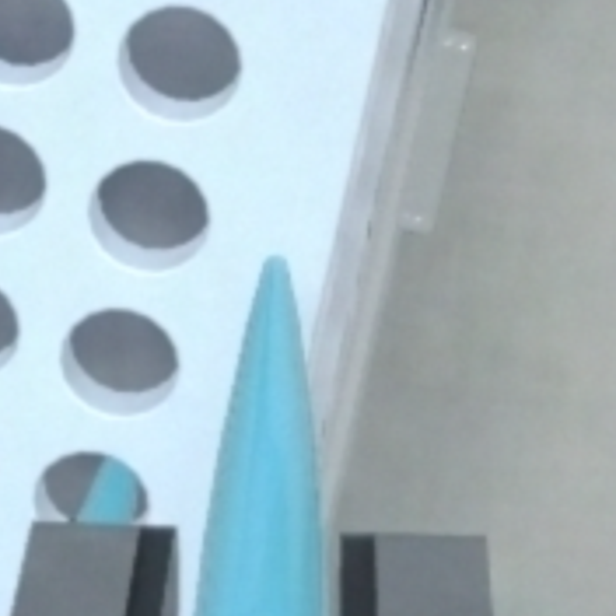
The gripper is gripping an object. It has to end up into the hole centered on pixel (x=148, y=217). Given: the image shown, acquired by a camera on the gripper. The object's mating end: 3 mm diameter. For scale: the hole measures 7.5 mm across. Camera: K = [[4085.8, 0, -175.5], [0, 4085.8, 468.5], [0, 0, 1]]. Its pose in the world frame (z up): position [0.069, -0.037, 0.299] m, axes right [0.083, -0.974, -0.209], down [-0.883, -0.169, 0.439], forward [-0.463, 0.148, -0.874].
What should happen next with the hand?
Swing the object's tail end 5° left, pivoting on its leading end. Move the object 8.5 mm left and 2.8 mm to the far side. Then push it straight in.
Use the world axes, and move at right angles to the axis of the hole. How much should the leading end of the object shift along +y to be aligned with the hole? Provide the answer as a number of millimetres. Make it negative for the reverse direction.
8.8
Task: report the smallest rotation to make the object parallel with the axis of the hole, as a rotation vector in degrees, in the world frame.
[-5, 0, 0]
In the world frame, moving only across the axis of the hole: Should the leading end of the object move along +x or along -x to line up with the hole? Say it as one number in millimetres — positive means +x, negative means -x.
-1.4
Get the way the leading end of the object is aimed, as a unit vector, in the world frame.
[-0.01, 0.09, -1.00]
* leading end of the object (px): (275, 266)
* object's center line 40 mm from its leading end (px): (262, 571)
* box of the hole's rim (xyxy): [90, 162, 207, 272]
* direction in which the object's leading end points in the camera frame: [0.12, -0.45, 0.89]
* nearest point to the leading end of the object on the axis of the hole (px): (132, 263)
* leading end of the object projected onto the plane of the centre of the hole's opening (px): (288, 220)
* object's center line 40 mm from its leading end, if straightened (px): (190, 565)
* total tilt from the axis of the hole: 5°
